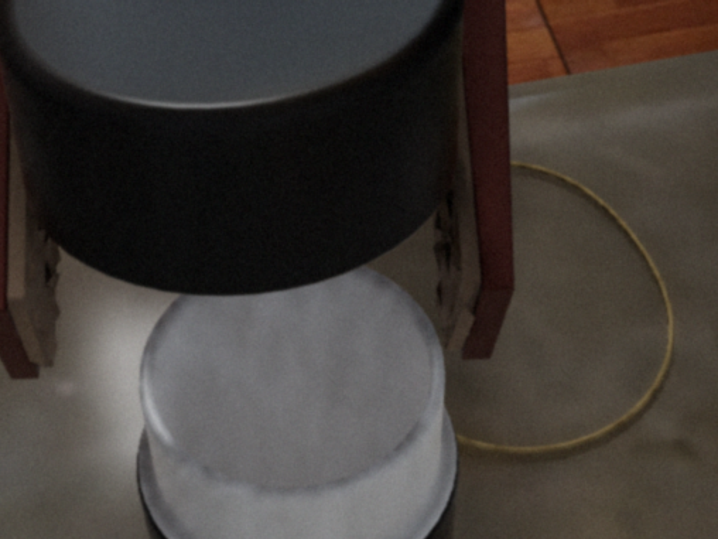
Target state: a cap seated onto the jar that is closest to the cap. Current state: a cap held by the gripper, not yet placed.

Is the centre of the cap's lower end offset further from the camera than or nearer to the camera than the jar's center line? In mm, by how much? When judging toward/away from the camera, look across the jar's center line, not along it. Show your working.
Lower end at [238, 157], jar at [290, 366]
Gap along the axis ≈ 38.7 mm
Pushed straight on, it lands at [254, 357]
Its miss has a component of 11.4 px further from the camera
Scale that way ≈ 5.86 px/mm
Offset = 11.4 / 5.86 = 1.9 mm
So: 1.9 mm further

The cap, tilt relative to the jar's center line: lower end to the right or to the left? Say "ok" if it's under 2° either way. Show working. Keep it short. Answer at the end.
Lower end at [238, 157]
10 mm back along its center line: [233, 83]
If it were straight, that would be at [233, 93]
The difference has a component of 0.1 px to the left
At about 8.99 px/mm, that's 0.1 / 8.99 = 0.0 mm
Its top leans asin(0.0 / 10) = 0° that way
So: ok

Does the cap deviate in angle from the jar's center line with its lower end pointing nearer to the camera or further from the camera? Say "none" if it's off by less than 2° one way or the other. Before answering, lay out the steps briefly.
Lower end at [238, 157]
10 mm back along its center line: [233, 83]
If it were straight, that would be at [233, 93]
The difference has a component of 11.0 px further from the camera
At about 6.25 px/mm, that's 11.0 / 6.25 = 1.8 mm
Its top leans asin(1.8 / 10) = 10° that way, so its lower end points nearer to the camera
So: Nearer
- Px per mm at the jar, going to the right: 7.4
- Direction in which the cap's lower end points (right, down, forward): [0.09, 0.71, 0.70]
